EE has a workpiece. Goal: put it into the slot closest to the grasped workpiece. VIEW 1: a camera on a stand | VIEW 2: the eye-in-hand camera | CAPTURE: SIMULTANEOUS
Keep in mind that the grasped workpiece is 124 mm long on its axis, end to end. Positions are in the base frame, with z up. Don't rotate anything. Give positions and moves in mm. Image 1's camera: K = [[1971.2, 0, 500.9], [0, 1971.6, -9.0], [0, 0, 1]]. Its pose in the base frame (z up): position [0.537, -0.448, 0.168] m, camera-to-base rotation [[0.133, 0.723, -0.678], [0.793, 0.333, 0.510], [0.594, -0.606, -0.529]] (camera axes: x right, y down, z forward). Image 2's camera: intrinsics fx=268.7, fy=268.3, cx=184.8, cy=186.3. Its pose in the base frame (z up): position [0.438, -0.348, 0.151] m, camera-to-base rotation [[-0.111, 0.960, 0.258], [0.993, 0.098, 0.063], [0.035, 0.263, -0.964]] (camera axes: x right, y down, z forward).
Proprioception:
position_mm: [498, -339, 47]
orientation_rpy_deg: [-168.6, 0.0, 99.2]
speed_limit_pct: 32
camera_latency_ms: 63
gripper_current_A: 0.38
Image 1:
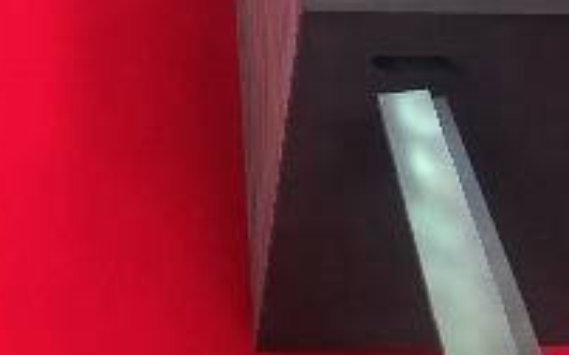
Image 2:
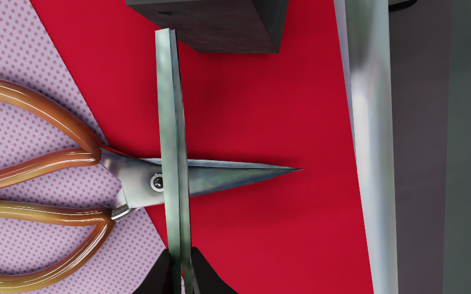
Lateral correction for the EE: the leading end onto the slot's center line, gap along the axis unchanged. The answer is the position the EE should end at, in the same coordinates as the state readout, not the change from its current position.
[498, -337, 47]
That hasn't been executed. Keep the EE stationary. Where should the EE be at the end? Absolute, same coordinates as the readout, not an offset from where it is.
[498, -339, 47]
